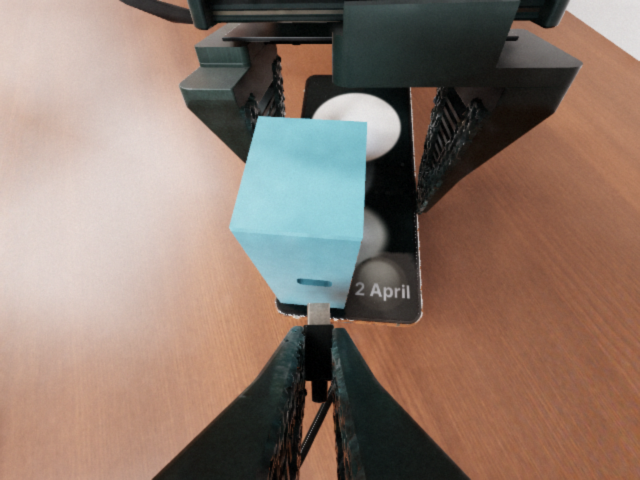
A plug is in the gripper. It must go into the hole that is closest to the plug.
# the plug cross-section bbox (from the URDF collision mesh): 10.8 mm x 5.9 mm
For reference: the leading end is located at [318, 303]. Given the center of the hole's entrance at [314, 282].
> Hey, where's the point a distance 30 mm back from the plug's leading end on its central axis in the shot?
[319, 396]

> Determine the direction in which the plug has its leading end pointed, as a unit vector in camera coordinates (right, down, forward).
[-0.01, -0.95, 0.31]

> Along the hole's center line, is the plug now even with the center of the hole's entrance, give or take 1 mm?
no

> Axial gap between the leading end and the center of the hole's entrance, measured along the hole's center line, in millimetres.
5.9 mm

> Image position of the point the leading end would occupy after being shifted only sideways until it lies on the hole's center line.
[312, 299]

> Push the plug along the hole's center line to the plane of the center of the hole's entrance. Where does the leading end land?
[320, 287]

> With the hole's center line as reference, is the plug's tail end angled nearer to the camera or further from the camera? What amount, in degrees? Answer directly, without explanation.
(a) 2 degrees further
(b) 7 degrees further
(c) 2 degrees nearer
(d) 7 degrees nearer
b

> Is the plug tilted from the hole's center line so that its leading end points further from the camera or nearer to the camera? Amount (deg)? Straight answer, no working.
nearer, 7 degrees

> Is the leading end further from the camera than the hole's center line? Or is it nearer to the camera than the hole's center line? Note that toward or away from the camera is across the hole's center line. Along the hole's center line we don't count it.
further

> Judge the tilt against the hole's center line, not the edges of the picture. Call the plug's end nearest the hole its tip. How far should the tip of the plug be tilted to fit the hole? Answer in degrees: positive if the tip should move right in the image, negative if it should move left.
+7°

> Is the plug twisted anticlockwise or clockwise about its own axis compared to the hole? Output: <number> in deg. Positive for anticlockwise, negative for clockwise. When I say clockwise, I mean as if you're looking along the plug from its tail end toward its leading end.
1

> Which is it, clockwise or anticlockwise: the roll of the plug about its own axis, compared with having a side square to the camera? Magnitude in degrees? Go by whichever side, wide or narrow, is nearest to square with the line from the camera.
anticlockwise, 3 degrees
